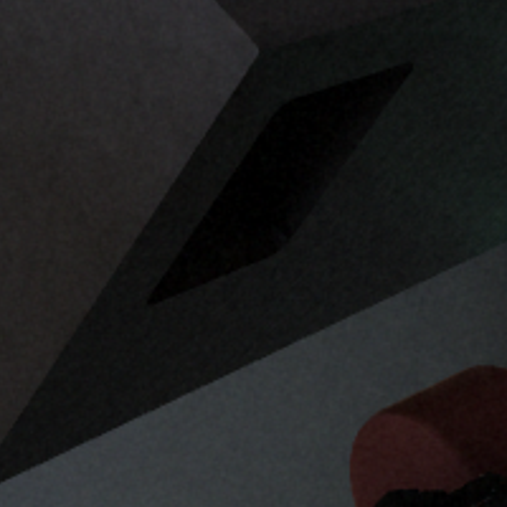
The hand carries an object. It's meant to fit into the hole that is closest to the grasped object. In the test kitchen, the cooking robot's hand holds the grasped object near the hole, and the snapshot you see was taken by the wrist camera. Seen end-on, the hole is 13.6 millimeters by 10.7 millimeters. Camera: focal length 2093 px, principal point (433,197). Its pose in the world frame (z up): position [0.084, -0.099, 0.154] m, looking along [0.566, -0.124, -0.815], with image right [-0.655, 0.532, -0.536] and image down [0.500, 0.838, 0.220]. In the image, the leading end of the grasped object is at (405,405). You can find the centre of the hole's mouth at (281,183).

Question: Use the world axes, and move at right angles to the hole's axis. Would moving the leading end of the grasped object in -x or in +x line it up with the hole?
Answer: -x
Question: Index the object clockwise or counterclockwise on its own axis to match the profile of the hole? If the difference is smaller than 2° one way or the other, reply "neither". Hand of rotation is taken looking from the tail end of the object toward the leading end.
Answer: Clockwise
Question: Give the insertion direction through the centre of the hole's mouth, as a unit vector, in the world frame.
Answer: [0.22, -0.97, 0.00]
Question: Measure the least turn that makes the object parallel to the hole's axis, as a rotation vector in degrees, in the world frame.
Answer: [-7, -2, 0]
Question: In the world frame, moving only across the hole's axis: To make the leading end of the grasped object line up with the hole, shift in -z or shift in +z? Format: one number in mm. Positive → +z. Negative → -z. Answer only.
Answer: -2
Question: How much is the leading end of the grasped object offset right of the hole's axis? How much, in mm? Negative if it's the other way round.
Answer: -3
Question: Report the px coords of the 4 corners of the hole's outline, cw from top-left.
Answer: (281,102), (420,58), (281,251), (139,310)
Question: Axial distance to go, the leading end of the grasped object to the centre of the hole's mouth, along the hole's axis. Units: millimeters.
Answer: 12 mm
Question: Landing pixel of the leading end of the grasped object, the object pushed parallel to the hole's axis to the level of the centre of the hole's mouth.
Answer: (238,221)
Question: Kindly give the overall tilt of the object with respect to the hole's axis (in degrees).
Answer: 7
